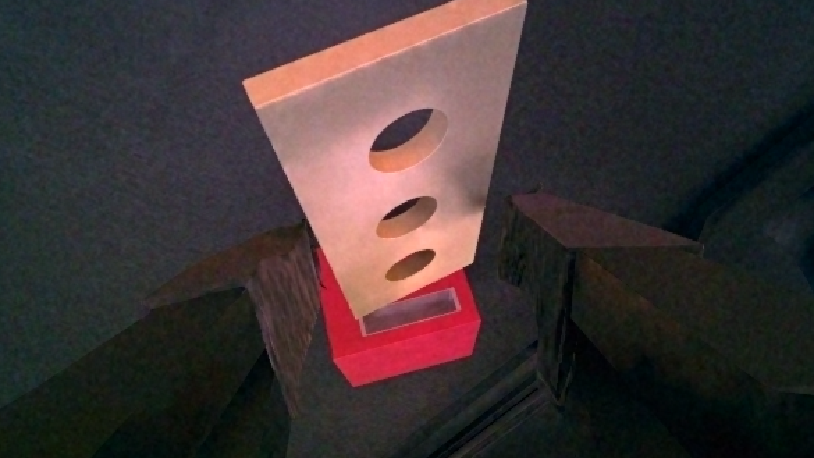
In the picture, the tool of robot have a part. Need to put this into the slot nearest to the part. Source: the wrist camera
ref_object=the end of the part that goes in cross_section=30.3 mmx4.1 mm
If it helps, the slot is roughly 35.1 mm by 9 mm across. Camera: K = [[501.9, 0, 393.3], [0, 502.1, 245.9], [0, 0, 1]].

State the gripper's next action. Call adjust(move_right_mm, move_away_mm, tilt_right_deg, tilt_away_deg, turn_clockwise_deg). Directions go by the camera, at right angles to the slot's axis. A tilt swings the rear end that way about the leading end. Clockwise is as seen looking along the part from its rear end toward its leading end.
adjust(-1.8, 18.4, -1, 1, 12)
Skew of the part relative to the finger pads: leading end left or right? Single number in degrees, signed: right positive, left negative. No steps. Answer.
-1
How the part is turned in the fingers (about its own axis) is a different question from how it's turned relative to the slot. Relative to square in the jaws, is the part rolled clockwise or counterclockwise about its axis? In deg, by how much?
counterclockwise, 23°
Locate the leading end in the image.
(411, 283)
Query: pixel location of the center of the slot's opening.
(408, 311)
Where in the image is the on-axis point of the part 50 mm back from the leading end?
(401, 156)
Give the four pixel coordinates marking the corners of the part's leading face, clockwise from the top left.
(348, 304), (464, 248), (473, 262), (356, 320)
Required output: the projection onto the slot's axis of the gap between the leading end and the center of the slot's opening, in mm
73.8 mm
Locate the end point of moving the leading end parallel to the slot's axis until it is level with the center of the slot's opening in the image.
(419, 359)
